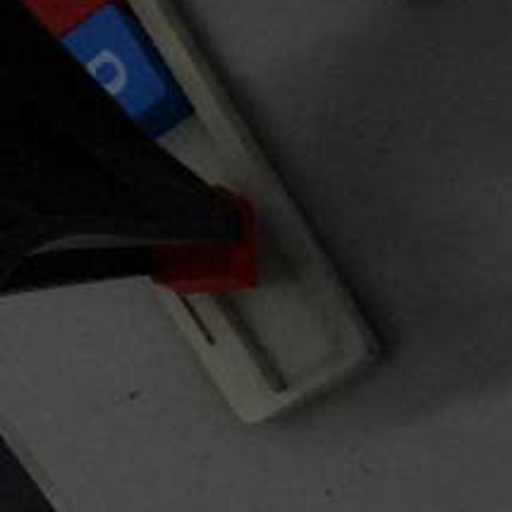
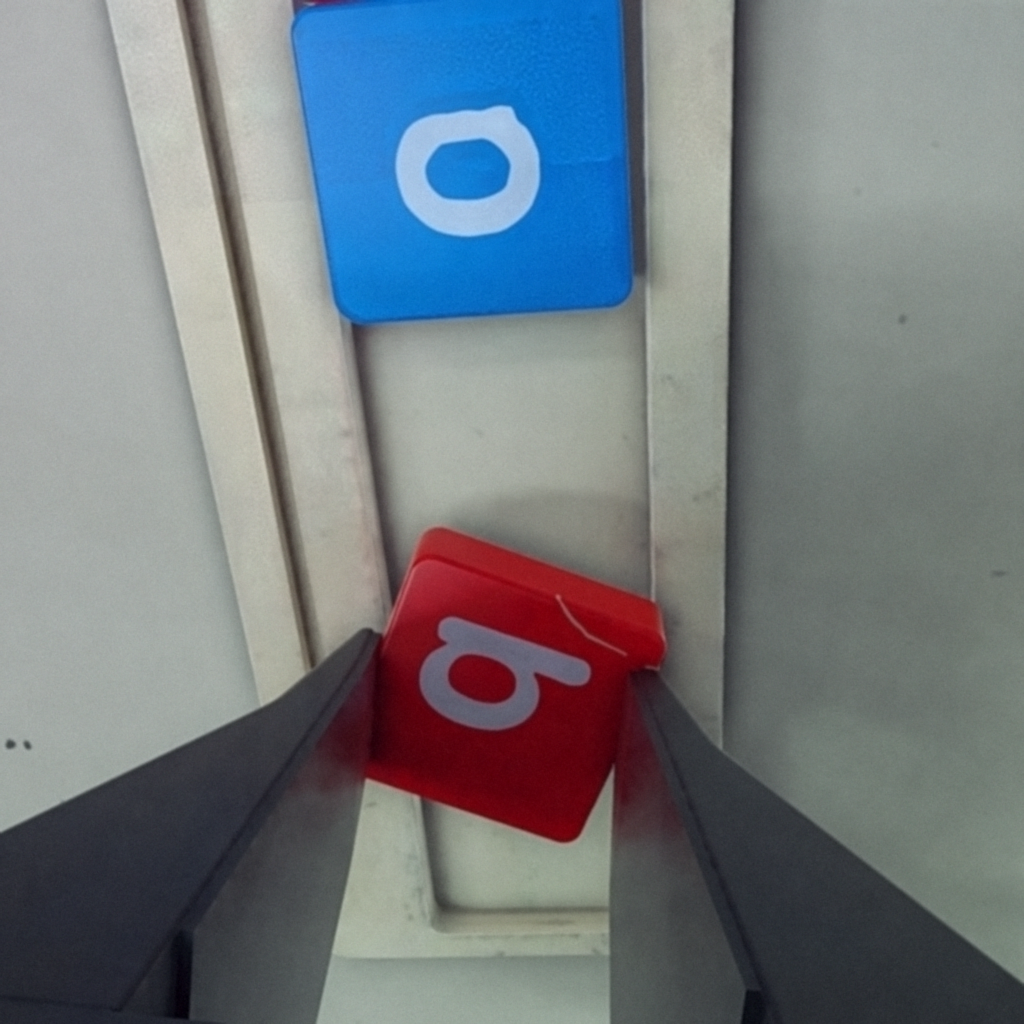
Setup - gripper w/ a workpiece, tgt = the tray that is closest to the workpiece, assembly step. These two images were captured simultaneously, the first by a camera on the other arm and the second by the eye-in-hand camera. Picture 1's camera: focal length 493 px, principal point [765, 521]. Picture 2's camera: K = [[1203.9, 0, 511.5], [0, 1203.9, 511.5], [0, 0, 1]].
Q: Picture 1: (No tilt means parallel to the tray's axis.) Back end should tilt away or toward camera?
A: toward
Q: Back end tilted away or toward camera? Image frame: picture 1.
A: away
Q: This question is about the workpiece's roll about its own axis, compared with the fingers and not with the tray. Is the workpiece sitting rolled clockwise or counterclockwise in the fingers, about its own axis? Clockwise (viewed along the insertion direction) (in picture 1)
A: Clockwise
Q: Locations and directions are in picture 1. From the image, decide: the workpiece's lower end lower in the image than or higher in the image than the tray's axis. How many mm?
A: 2 mm lower
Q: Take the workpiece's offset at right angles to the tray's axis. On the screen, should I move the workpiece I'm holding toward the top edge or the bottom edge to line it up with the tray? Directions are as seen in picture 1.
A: top
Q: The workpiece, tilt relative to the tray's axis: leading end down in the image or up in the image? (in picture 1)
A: Down
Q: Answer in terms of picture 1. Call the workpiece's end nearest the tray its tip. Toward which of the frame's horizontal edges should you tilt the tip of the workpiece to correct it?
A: Toward the top edge
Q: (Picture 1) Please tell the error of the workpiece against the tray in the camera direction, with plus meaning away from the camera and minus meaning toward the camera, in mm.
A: +1 mm
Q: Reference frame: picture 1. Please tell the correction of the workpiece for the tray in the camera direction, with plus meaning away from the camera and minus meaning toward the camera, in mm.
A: -1 mm
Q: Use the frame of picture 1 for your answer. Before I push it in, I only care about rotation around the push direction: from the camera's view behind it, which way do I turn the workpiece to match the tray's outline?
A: Counterclockwise
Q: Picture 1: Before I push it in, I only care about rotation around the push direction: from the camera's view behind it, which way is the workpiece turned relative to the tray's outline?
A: Clockwise
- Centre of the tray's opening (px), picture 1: [231, 248]
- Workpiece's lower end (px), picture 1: [216, 248]
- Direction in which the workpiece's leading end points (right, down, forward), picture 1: [0.07, -0.03, 1.00]
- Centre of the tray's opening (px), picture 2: [521, 652]
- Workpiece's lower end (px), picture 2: [503, 669]
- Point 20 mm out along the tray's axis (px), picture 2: [514, 756]
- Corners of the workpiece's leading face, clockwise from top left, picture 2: [426, 519], [667, 604], [574, 806], [348, 730]
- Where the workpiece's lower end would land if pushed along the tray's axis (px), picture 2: [505, 654]
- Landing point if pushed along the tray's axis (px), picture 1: [226, 251]
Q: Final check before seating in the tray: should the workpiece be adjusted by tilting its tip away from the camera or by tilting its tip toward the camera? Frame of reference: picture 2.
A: It should be adjusted by tilting its tip 8° toward the camera.
